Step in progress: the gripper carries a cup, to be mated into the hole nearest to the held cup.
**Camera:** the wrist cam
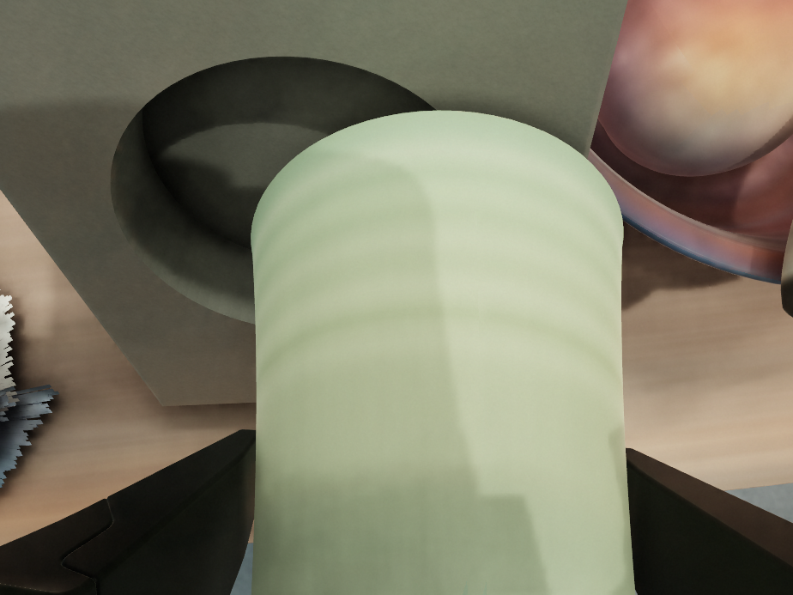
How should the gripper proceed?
Swing the cup's rear end 3.7° to the right, pivoting on its leading end. Shift the cup 2.9 cm to the left and 0.6 cm nearer to the camera. Then guide it straight in.
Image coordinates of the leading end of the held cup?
(429, 260)
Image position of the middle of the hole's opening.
(300, 226)
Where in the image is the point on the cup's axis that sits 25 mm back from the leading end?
(431, 357)
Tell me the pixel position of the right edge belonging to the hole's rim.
(482, 225)
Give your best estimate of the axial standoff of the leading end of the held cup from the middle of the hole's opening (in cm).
0.5 cm
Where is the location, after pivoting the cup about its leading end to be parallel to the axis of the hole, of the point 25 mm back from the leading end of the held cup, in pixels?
(440, 356)
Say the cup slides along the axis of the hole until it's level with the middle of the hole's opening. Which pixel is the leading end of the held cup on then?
(428, 244)
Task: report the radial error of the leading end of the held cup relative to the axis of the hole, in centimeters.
2.9 cm
